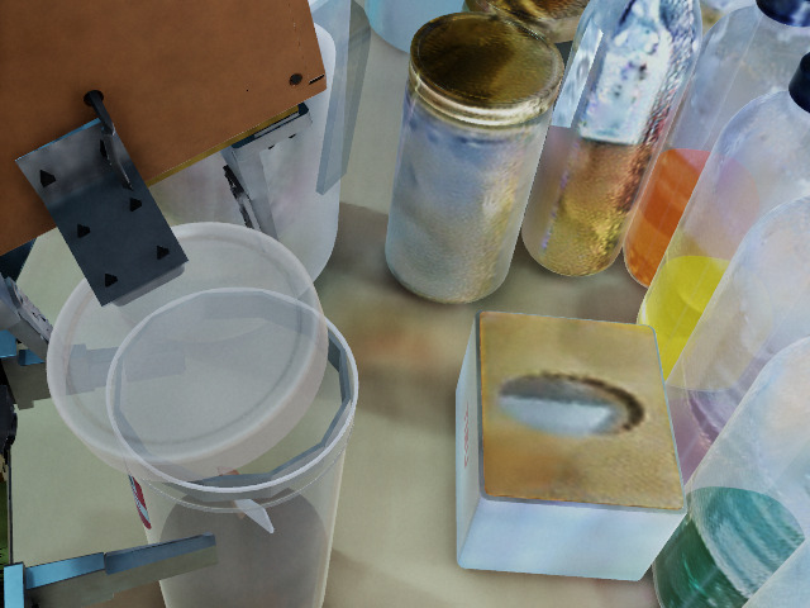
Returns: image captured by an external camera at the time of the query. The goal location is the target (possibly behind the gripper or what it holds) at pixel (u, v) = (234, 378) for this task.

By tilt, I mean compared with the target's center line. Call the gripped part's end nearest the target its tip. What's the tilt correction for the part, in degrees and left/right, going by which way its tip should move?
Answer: 13° left
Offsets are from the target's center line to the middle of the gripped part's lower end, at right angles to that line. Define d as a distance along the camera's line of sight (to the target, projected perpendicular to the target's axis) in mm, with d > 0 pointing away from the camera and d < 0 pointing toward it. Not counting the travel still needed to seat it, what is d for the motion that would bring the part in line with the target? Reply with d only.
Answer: 1.0
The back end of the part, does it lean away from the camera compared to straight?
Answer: No
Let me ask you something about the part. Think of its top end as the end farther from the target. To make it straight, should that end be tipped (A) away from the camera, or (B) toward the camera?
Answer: A
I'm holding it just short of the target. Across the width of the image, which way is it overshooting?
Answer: To the left.
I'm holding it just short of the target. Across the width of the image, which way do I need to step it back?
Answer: To the right.
